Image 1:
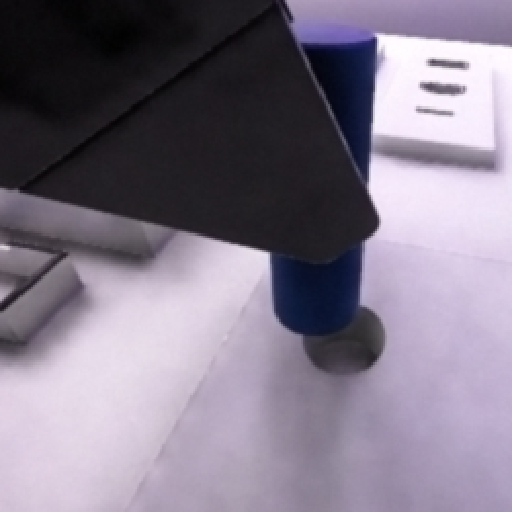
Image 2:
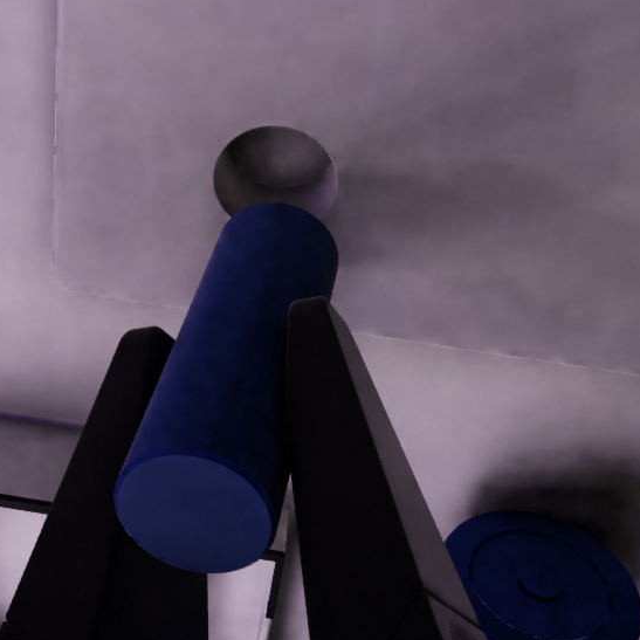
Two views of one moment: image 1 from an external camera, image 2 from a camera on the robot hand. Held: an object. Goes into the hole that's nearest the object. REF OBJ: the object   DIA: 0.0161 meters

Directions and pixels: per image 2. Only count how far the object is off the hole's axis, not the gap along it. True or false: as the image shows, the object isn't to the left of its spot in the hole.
True

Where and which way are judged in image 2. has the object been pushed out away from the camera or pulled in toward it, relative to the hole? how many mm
pushed out away from the camera, 4.9 mm

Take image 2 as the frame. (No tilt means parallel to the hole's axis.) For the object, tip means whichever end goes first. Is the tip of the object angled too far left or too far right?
Too far right

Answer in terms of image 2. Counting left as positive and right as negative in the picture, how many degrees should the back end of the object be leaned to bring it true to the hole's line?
-6°

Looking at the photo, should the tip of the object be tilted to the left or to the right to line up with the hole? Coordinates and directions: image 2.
To the left.
